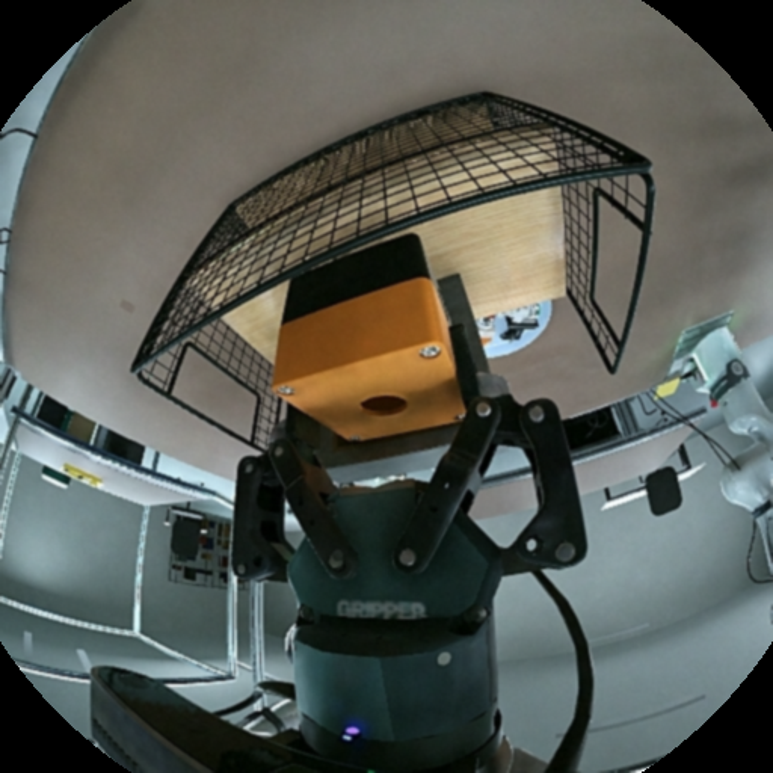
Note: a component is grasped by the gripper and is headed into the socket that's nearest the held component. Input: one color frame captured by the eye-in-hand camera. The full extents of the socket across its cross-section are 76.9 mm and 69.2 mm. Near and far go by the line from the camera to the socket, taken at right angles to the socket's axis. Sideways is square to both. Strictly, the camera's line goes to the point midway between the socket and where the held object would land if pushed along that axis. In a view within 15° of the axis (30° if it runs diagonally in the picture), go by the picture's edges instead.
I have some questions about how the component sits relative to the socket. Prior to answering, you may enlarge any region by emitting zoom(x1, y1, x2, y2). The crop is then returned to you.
zoom(290, 230, 550, 490)
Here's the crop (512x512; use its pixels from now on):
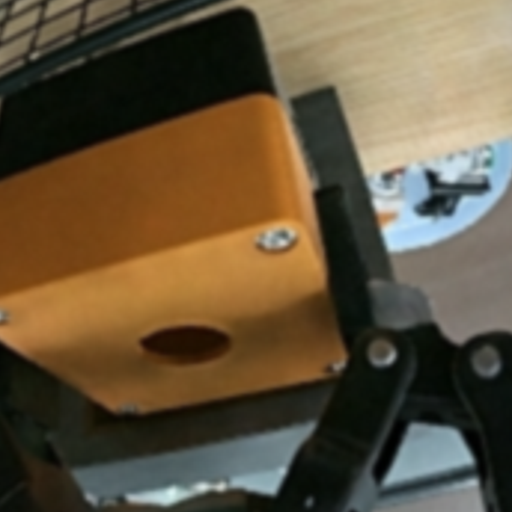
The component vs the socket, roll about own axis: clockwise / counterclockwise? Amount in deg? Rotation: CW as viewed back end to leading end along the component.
1 degree clockwise
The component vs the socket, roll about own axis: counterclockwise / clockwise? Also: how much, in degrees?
1 degree clockwise
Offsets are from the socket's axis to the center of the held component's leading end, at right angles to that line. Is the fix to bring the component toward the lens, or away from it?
Away from the lens, 7.8 mm.
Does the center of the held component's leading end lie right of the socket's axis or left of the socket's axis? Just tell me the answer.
right
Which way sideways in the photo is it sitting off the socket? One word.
right
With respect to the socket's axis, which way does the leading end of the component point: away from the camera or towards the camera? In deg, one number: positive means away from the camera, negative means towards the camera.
5
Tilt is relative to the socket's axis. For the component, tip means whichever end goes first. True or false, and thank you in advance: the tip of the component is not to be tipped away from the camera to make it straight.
True
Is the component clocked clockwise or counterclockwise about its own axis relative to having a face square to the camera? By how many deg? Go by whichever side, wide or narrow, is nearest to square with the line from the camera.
26 degrees clockwise
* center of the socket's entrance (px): [200, 305]
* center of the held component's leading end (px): [225, 298]
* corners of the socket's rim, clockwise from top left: [98, 254], [299, 191], [335, 374], [92, 428]
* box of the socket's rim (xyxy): [92, 191, 335, 428]
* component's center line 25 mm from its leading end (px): [196, 258]
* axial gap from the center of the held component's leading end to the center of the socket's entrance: 5.3 mm
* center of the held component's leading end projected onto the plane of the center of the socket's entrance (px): [231, 306]
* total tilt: 5 degrees
